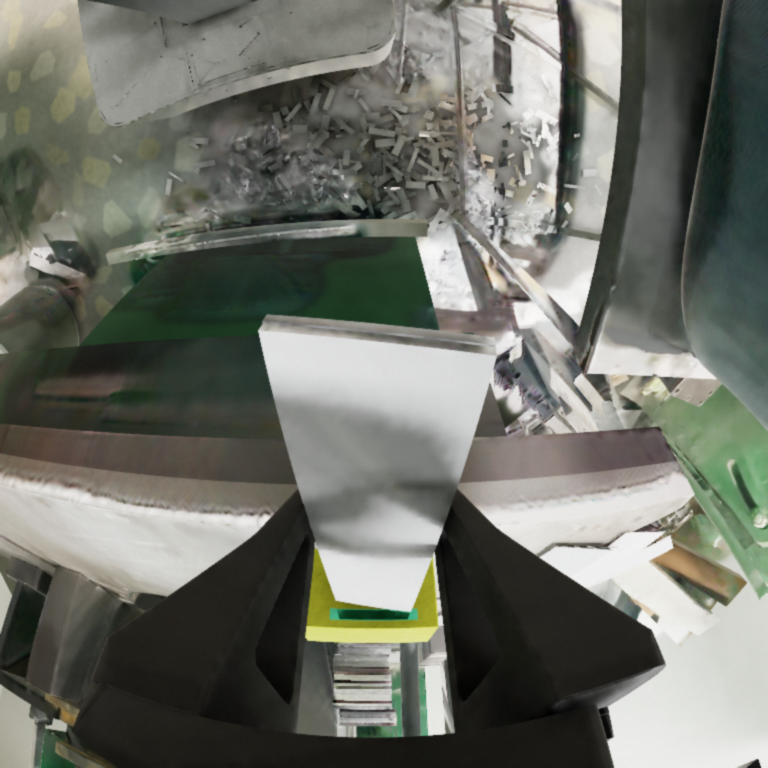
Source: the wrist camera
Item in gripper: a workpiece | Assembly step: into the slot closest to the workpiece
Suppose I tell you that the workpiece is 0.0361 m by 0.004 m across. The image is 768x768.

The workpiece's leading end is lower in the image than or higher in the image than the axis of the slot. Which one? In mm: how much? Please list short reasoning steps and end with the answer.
Leading end at (373, 603), slot at (373, 614)
Gap along the axis ≈ 9.2 mm
Pushed straight in, it lands at (373, 607)
Its miss has a component of 7.2 px toward the top of the picture
Scale that way ≈ 1.85 px/mm
Offset = 7.2 / 1.85 = 3.9 mm
Answer: 3.9 mm higher

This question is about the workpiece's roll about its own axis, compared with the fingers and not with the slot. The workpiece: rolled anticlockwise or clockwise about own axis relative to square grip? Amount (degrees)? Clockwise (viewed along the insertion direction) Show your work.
Across its leading end, its midline runs from (336, 596) to (411, 608)
Square in the fingers, that would run from (335, 602) to (411, 602)
So it's rolled about 9° clockwise
Answer: 9° clockwise

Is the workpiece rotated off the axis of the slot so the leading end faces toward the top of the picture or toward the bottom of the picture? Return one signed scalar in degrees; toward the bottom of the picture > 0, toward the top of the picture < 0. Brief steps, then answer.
Leading end at (373, 603)
50 mm back along its center line: (373, 570)
If it were straight, that would be at (373, 567)
The difference has a component of 3.1 px toward the bottom of the picture
At about 2.5 px/mm, that's 3.1 / 2.5 = 1.2 mm
Its rear end leans asin(1.2 / 50) = 1° that way, so its leading end points toward the top of the picture
Answer: -1

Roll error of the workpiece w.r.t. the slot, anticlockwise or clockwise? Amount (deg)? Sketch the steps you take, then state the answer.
Across its leading end, its midline runs from (336, 596) to (411, 608)
Matched to the slot, that would run from (335, 602) to (411, 602)
So it's rolled about 9° clockwise
Answer: 9° clockwise

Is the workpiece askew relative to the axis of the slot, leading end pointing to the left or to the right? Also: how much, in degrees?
0°

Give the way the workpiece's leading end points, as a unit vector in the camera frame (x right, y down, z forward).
[-0.02, 0.73, 0.68]
